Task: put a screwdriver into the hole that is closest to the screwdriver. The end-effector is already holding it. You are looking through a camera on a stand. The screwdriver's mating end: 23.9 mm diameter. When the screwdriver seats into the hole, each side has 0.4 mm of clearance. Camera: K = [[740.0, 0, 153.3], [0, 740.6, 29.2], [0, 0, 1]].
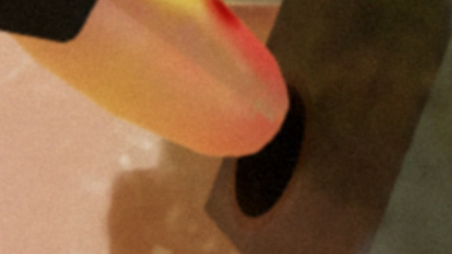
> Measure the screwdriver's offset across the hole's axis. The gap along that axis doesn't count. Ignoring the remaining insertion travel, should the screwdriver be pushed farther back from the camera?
Yes.

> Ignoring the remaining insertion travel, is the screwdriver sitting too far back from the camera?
No.

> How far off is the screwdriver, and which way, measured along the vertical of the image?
3.6 mm toward the top

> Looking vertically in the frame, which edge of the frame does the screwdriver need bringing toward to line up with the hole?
The bottom edge

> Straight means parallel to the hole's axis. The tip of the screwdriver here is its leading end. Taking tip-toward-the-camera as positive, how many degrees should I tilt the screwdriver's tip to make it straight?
-7.7 degrees

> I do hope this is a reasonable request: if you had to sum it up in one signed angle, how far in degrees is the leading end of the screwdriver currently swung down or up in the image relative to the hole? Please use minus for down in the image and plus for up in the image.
-15.7°

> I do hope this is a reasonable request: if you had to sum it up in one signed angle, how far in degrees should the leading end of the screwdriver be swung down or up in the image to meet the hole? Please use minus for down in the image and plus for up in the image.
+15.7°

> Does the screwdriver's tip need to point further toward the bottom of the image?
No
